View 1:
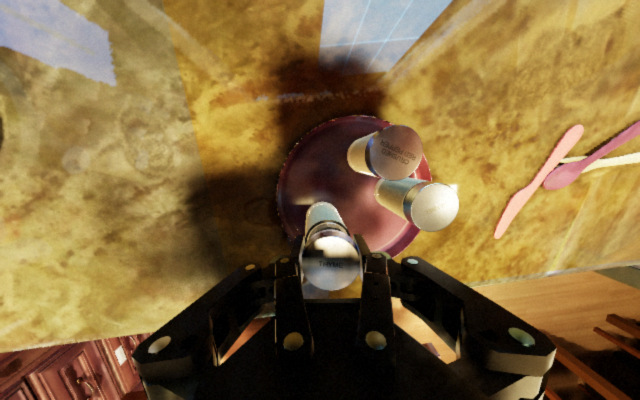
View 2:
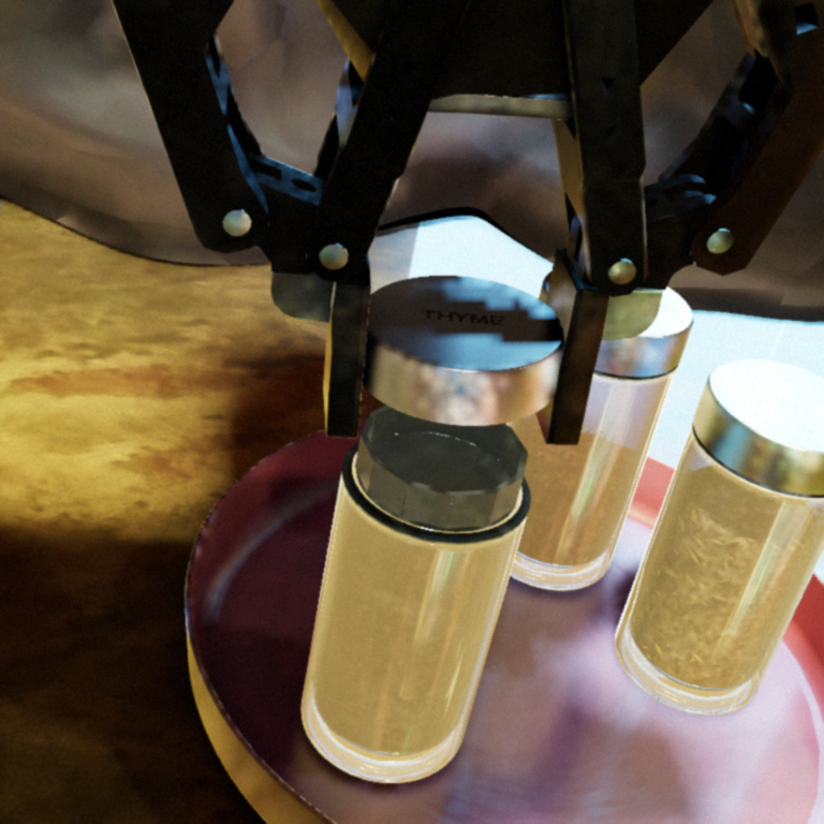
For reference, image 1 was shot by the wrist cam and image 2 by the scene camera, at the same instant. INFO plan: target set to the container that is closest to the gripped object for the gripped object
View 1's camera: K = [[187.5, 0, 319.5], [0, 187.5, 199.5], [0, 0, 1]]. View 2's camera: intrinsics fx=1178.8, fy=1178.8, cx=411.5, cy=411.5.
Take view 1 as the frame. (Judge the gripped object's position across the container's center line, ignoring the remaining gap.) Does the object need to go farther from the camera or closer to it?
Farther from the camera, by 2 mm.

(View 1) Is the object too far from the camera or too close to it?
Too close to the camera, by 2 mm.

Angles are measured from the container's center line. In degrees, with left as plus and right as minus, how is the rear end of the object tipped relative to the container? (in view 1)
+5°

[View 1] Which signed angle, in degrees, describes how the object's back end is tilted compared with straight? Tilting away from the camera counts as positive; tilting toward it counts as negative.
-2°

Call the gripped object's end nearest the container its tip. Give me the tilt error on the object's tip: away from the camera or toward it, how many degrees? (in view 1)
Away from the camera, 2°
